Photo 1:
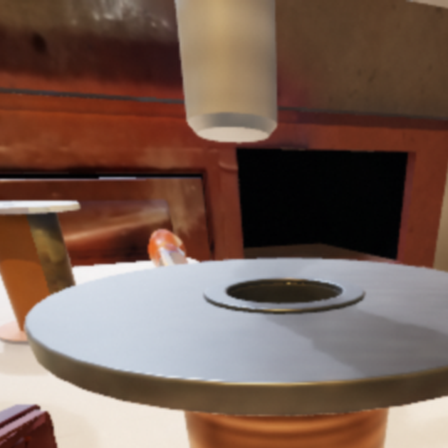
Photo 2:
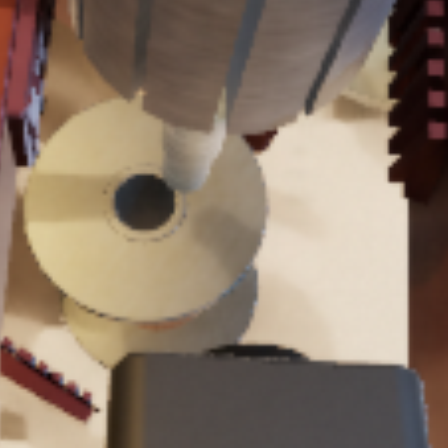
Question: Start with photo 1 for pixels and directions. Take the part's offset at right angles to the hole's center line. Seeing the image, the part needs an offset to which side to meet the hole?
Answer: The right
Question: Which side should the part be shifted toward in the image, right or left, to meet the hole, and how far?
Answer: Right, 5 mm
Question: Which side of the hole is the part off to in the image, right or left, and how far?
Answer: Left, 5 mm
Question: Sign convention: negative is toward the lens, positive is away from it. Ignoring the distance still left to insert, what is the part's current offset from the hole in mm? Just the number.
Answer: 8
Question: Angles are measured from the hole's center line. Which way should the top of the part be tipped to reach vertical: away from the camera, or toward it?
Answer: toward
